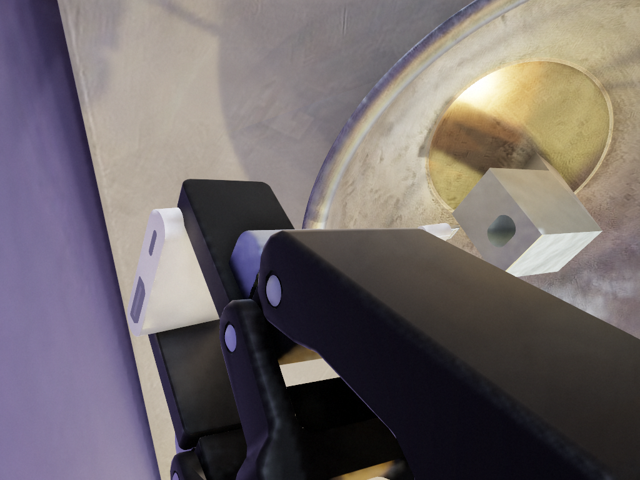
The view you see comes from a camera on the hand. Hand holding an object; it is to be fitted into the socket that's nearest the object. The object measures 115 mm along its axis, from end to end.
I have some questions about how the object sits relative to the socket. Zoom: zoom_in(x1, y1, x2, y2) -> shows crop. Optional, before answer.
zoom_in(400, 170, 520, 290)
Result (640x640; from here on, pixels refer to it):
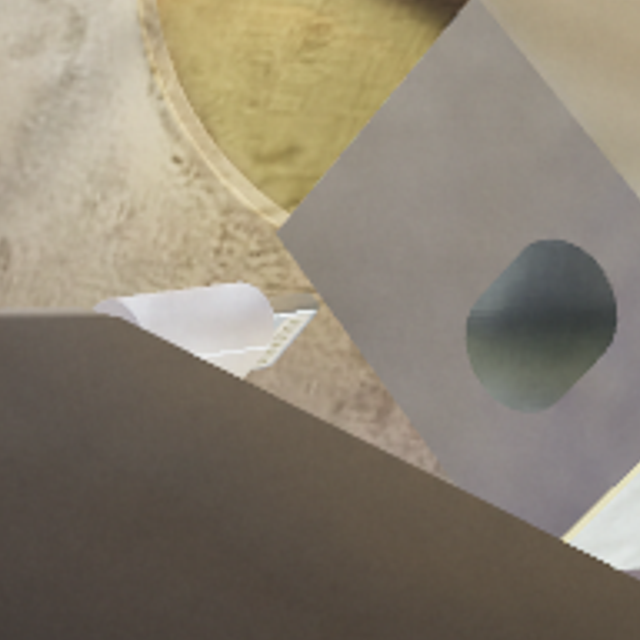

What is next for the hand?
Tilt the object's tail end 4° up in the image and 3° away from the camera, pivoting on its leading end. Shift the object 3.5 mm towards the camera. Then slide it straight in.
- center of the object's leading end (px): [293, 329]
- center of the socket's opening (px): [539, 326]
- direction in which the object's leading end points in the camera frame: [0.77, -0.10, 0.63]
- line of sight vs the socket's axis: 37°
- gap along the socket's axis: 21.6 mm
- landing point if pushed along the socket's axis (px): [497, 319]
